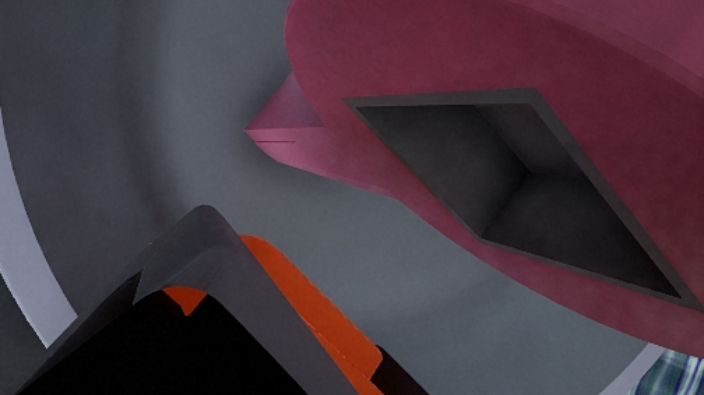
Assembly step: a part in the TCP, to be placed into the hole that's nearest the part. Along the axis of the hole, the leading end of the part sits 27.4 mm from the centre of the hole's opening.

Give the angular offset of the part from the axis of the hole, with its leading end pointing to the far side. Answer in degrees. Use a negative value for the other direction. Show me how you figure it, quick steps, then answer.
If it were straight, the part would be seen about 90° from end-on
It's seen about 77° from end-on
Its back end leans 90 - 77 = 13° to the near side, so its leading end points to the far side
So: 13
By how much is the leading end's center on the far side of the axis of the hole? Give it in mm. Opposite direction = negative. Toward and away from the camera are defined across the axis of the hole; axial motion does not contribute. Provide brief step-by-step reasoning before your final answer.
Leading end at (279, 290), hole at (497, 190)
Gap along the axis ≈ 27.4 mm
Pushed straight in, it lands at (392, 147)
Its miss has a component of 24.5 px to the far side
Scale that way ≈ 2.46 px/mm
Offset = 24.5 / 2.46 = 10.0 mm
So: 10.0
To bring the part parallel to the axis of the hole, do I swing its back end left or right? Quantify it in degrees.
4° left
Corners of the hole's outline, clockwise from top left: (354, 106), (529, 102), (683, 299), (479, 237)
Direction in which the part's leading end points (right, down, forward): [0.58, -0.75, 0.32]
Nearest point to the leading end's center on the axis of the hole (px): (366, 360)
